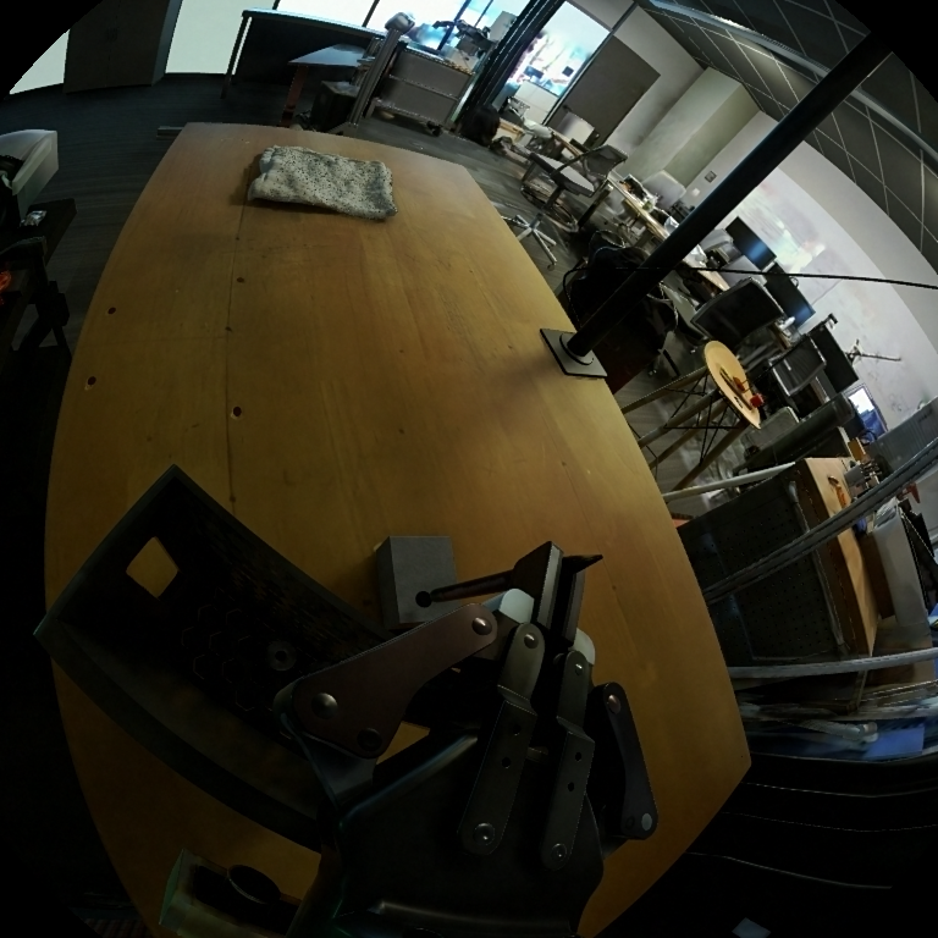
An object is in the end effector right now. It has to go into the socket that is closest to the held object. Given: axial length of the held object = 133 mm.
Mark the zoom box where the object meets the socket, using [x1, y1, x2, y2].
[370, 510, 500, 640]
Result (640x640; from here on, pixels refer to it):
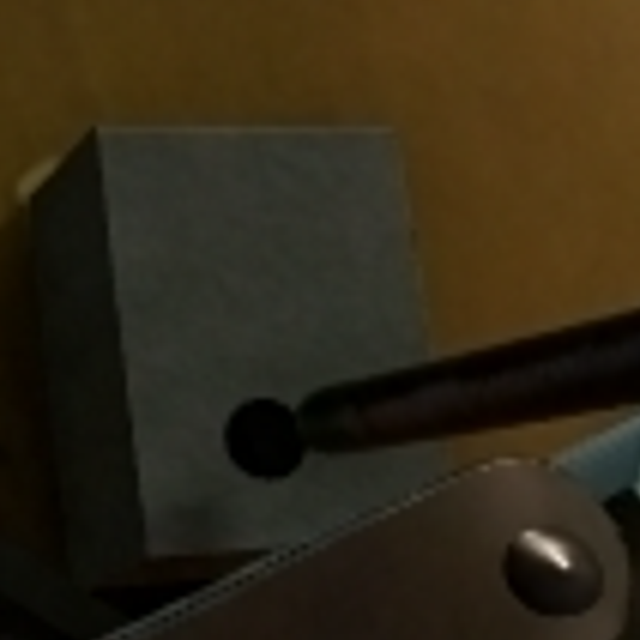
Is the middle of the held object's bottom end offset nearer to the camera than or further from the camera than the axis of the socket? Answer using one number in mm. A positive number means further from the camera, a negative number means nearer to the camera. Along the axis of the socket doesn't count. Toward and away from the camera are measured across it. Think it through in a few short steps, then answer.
Leading end at (324, 422), socket at (266, 439)
Gap along the axis ≈ 9.7 mm
Pushed straight in, it lands at (294, 437)
Its miss has a component of 25.6 px further from the camera
Scale that way ≈ 7.26 px/mm
Offset = 25.6 / 7.26 = 3.5 mm
=> 3.5
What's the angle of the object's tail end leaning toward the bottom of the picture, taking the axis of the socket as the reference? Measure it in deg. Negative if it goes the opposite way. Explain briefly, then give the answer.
Leading end at (324, 422)
50 mm back along its center line: (528, 381)
If it were straight, that would be at (517, 323)
The difference has a component of 56.9 px toward the bottom of the picture
At about 9.94 px/mm, that's 56.9 / 9.94 = 5.7 mm
Its tail end leans asin(5.7 / 50) = 7° that way, so its leading end points toward the top of the picture
=> 7
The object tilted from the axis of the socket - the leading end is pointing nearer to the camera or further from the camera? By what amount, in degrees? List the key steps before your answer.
If it were straight, the object would be seen about 26° from end-on
It's seen about 24° from end-on
Its tail end leans 26 - 24 = 2° nearer to the camera, so its leading end points further from the camera
=> Further, 2 degrees
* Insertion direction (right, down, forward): [-0.46, 0.46, 0.76]
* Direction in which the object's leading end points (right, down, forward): [-0.48, 0.35, 0.81]
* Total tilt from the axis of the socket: 7 degrees
